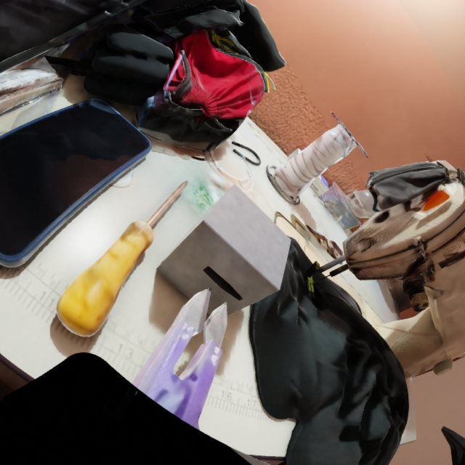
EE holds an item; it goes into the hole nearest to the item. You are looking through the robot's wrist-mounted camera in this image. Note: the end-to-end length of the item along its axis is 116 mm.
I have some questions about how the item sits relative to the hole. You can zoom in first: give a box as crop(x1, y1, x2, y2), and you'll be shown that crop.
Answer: crop(70, 215, 320, 465)
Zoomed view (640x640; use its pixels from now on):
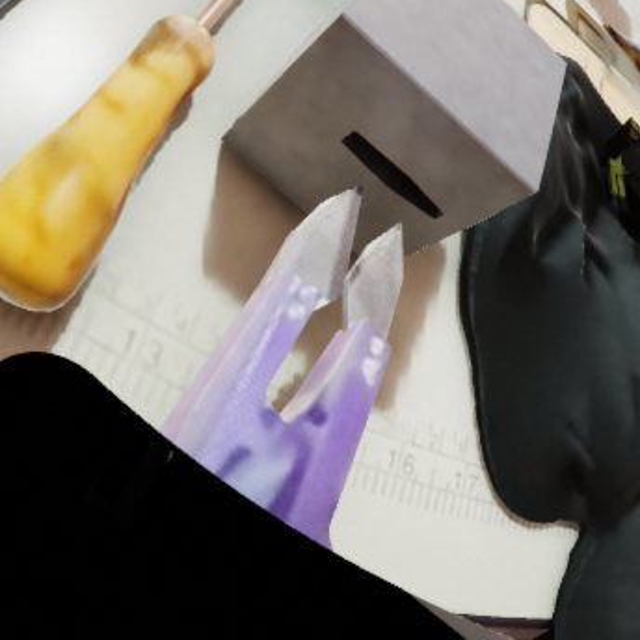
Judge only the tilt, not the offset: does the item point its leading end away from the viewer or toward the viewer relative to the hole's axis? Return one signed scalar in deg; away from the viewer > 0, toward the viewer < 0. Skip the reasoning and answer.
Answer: 16
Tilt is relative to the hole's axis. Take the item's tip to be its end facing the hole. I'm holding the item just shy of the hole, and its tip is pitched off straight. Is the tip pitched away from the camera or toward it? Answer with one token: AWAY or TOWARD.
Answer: AWAY
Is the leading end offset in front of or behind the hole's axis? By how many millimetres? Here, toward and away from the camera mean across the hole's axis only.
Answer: 0 mm
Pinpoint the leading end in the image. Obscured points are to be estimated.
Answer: (380, 204)
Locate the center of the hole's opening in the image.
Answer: (393, 178)
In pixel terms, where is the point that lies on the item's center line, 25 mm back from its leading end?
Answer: (346, 272)
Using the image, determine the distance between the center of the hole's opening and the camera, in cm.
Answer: 14.6 cm
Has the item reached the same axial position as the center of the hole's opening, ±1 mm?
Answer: No
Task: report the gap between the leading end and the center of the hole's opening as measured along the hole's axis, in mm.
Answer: 9
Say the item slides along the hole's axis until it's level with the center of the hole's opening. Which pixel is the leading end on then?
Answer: (394, 177)
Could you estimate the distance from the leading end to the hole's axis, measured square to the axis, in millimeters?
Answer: 0
